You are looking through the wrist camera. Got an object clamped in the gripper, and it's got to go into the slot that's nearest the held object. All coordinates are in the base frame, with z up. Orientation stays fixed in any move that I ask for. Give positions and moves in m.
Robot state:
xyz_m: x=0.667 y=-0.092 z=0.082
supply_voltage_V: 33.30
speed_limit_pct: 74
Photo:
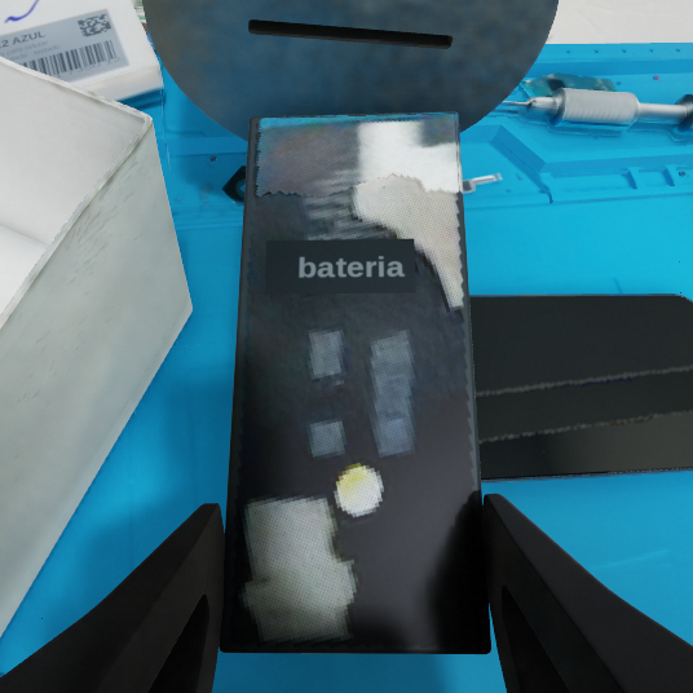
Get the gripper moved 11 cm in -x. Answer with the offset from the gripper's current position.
x=-0.110 y=0.000 z=0.000

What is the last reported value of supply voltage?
33.30 V
